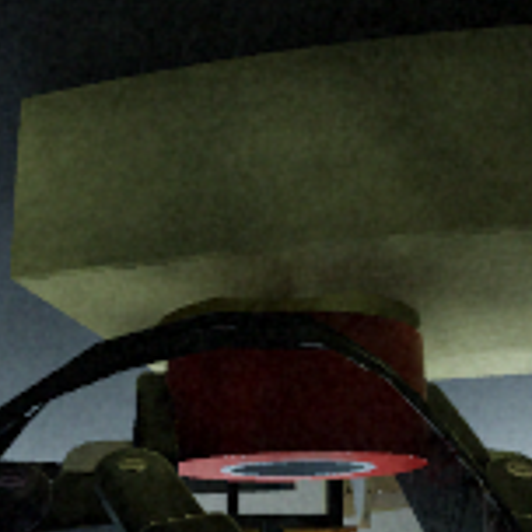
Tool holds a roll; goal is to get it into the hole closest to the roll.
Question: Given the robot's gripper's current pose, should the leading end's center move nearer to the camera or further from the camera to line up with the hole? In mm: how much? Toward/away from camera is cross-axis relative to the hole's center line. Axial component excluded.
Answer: Hard to tell from this view: somewhere between 8.0 mm nearer and 4.0 mm further. I'd look again from closer, or from another side.

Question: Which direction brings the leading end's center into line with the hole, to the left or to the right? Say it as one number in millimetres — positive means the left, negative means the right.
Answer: 1.2

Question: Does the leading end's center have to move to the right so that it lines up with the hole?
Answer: no

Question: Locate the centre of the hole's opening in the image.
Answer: (288, 330)

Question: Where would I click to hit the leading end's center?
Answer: (294, 347)

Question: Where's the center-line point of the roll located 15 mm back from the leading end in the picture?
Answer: (296, 421)

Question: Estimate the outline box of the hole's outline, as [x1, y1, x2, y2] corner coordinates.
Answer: [154, 288, 421, 360]

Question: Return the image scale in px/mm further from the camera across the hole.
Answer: 1.3

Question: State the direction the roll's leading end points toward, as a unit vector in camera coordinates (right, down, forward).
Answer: [0.01, -0.98, 0.21]

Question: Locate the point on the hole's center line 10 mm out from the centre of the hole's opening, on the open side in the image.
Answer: (289, 380)

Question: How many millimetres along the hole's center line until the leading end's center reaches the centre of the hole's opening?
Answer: 2.7 mm

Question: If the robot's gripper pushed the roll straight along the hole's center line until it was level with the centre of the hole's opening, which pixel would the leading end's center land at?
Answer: (294, 334)

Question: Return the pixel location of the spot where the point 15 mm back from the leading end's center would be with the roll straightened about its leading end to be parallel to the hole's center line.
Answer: (297, 421)

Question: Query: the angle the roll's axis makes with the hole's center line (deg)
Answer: 1
